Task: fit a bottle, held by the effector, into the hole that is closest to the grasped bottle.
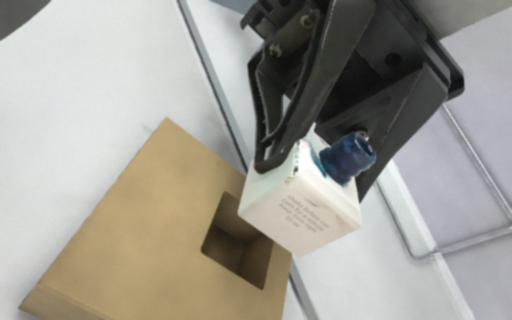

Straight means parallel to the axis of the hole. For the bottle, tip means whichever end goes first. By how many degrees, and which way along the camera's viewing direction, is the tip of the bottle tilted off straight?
5.3° toward the camera
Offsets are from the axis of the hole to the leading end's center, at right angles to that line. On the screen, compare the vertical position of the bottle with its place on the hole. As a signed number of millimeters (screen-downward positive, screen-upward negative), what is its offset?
-4.4 mm
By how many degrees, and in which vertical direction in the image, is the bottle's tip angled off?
3.4° down
